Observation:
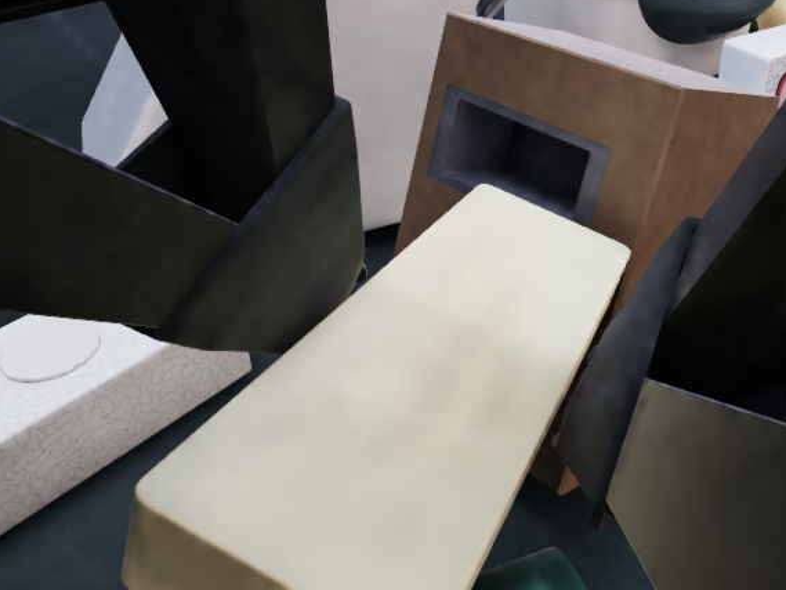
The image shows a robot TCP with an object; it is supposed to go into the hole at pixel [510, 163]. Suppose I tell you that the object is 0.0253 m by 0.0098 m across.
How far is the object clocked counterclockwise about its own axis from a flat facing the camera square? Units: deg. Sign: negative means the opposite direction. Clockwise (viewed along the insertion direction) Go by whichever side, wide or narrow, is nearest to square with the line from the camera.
+14

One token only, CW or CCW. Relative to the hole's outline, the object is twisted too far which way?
CW

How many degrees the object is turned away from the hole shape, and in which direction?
8° clockwise

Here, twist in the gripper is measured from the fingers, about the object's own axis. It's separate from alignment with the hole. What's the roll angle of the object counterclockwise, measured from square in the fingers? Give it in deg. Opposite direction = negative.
0

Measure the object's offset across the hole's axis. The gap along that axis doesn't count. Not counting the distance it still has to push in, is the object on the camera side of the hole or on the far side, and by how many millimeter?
On the camera side, 12.0 mm.

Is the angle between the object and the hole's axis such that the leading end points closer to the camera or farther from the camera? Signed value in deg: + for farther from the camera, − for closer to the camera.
+18

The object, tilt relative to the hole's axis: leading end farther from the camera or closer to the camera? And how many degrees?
Farther, 18°

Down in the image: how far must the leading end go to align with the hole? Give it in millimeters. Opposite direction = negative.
-13.1

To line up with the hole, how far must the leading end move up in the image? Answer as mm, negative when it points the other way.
+13.1

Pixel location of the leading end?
(546, 240)

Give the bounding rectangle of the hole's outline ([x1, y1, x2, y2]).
[441, 98, 590, 234]

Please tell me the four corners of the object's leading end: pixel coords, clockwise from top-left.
(482, 180), (633, 248), (610, 300), (465, 233)

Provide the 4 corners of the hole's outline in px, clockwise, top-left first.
(459, 98), (590, 151), (567, 234), (441, 172)

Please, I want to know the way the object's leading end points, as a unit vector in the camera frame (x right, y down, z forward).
[0.33, -0.32, 0.89]

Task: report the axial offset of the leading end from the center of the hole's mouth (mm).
7.8 mm

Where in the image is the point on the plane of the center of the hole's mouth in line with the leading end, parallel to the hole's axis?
(575, 235)
